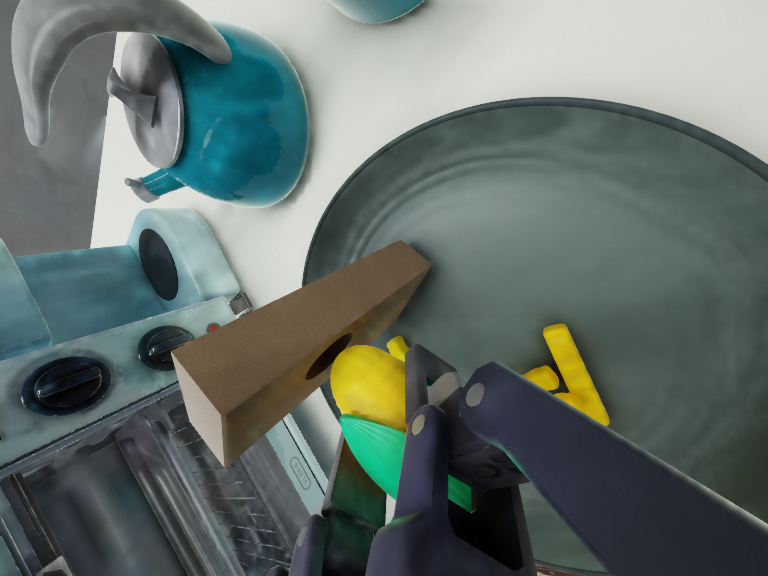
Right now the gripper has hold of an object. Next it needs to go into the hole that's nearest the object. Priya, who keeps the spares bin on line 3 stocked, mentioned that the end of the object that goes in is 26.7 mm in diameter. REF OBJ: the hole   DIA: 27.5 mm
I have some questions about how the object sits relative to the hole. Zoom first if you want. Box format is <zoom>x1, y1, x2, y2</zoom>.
<zoom>290, 290, 430, 430</zoom>
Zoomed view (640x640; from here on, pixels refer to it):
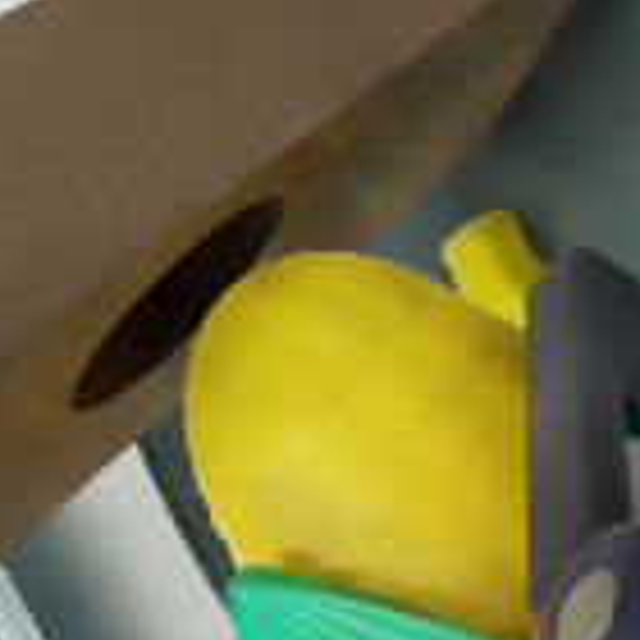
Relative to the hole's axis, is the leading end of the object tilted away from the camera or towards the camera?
away
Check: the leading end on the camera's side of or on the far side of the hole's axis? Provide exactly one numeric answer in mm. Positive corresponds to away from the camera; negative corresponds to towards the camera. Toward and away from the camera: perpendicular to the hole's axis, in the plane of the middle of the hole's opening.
-1.8
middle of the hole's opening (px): (183,302)
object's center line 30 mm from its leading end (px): (459,529)
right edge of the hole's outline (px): (285,199)
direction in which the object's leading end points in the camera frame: [-0.73, -0.61, 0.31]
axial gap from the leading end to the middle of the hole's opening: 3.1 mm
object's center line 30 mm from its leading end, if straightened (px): (460,526)
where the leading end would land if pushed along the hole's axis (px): (206,273)
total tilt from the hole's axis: 3.5 degrees
